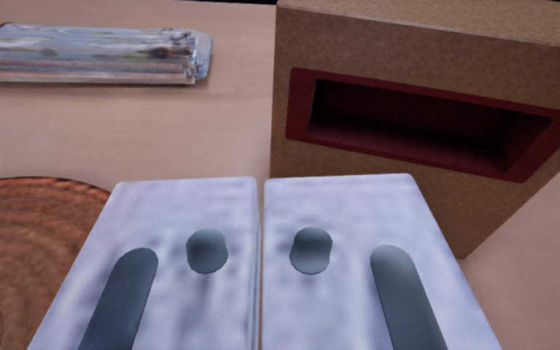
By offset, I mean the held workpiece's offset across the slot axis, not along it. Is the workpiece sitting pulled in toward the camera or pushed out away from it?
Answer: Pulled in toward the camera, 3.7 mm.
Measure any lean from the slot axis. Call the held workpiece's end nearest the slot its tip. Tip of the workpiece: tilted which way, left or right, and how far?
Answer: 14.7° to the left
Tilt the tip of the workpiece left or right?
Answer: Right
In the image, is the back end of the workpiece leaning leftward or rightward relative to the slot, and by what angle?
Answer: Rightward, 14.7°
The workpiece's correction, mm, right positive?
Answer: 34.4 mm
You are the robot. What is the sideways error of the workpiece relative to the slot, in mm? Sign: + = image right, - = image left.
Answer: -34.4 mm
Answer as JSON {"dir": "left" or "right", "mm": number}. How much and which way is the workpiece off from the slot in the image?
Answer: {"dir": "left", "mm": 34.4}
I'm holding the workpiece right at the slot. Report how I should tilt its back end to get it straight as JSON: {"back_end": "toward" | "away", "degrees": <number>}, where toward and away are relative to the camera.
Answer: {"back_end": "away", "degrees": 4.1}
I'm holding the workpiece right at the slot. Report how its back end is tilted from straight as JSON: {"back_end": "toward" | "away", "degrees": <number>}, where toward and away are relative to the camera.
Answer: {"back_end": "toward", "degrees": 4.1}
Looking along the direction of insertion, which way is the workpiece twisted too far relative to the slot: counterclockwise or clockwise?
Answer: counterclockwise
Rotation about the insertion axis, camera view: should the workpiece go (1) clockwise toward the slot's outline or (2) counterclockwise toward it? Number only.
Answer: 1
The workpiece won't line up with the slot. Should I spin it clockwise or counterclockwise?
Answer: Spin it 4.0° clockwise.
